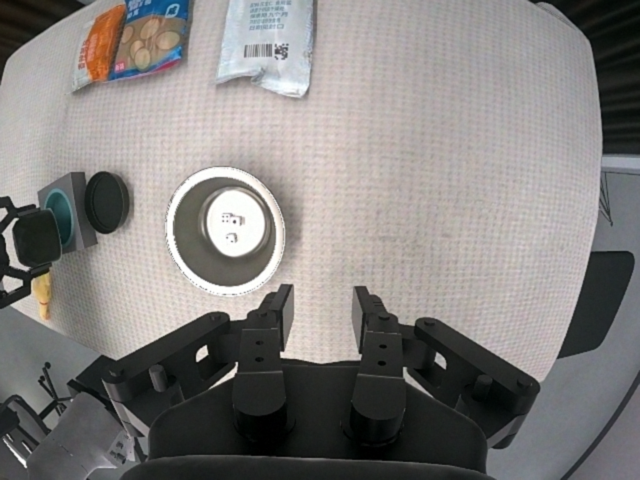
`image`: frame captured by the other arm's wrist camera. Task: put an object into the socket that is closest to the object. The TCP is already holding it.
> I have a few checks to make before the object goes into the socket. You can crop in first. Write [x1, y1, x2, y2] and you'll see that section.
[0, 170, 140, 310]
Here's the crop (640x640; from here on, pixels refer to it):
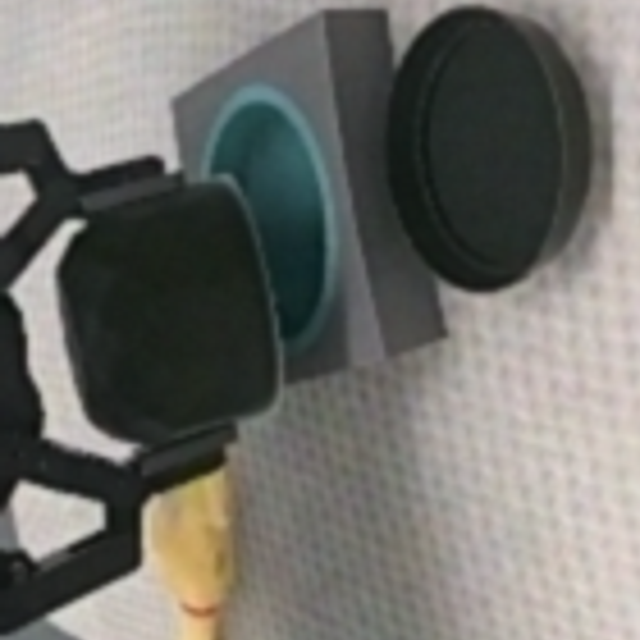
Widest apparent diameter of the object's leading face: 243 px
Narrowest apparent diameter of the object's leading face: 48 px

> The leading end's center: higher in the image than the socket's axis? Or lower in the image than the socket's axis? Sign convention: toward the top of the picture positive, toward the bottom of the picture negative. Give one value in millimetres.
-20.8

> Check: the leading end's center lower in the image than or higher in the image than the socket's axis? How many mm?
Lower, 20.8 mm
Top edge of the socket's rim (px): (247, 103)
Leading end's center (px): (246, 294)
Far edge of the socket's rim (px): (209, 238)
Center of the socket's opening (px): (262, 223)
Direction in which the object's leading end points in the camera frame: [0.35, -0.24, 0.90]

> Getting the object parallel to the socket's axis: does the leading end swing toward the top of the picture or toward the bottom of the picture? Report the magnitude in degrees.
0 deg
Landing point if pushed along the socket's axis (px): (279, 285)

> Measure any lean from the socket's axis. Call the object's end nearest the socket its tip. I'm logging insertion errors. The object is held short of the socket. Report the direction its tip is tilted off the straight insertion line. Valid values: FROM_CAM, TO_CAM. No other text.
TO_CAM

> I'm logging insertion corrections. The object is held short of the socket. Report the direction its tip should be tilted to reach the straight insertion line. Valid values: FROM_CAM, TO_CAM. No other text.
FROM_CAM
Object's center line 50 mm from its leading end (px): (113, 333)

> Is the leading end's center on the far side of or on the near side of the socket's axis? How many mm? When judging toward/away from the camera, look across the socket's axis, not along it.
Unclear from this view: somewhere between 7.0 mm to the near side and 6.0 mm to the far side. A closer look or another angle would help.
